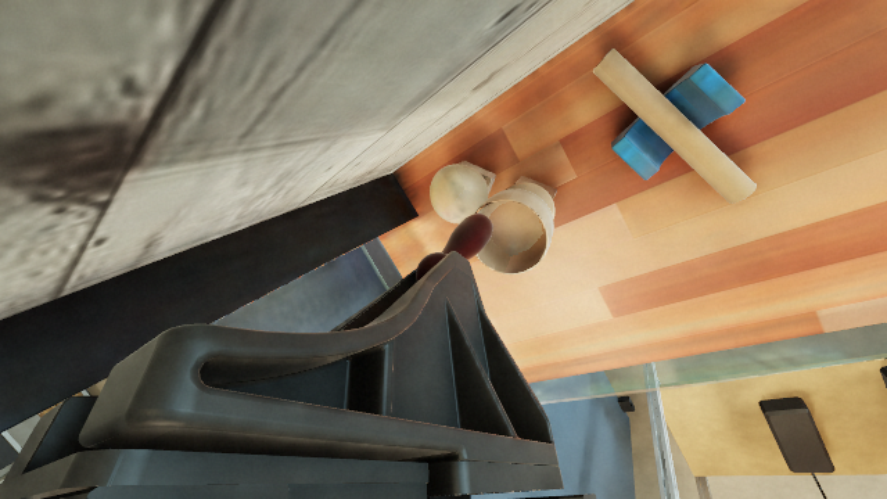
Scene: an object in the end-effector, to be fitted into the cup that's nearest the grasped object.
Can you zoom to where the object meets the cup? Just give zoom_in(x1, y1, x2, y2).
zoom_in(380, 120, 600, 340)
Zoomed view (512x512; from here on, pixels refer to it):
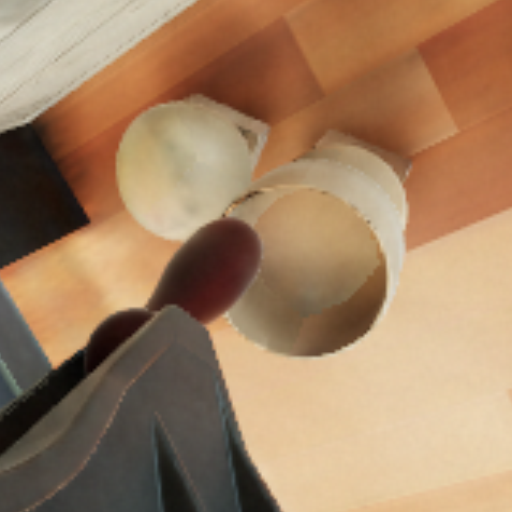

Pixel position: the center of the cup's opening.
[293, 275]

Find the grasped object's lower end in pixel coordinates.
[231, 248]

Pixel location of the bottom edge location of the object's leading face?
[229, 280]

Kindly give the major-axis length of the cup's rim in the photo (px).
181

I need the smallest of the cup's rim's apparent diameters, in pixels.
163

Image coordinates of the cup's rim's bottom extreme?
[287, 355]

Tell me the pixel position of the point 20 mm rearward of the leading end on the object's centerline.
[206, 276]

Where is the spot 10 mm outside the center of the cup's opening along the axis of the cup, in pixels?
[283, 290]

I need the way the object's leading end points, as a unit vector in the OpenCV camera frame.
[0.37, -0.37, 0.85]

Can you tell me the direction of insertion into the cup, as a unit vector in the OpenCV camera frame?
[0.39, -0.38, 0.83]

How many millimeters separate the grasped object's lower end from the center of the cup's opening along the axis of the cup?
1.0 mm

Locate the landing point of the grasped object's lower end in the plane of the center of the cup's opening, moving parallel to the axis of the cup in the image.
[232, 247]

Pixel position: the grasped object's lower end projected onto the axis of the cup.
[293, 277]

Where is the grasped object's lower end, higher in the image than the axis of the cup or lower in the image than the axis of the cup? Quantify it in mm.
5.1 mm higher

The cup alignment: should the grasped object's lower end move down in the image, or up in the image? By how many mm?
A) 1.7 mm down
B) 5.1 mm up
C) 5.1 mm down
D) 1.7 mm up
C

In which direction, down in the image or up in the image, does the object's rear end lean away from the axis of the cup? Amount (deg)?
1° up

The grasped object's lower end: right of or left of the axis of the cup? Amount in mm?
16.3 mm left

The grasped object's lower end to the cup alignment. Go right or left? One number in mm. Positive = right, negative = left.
16.3
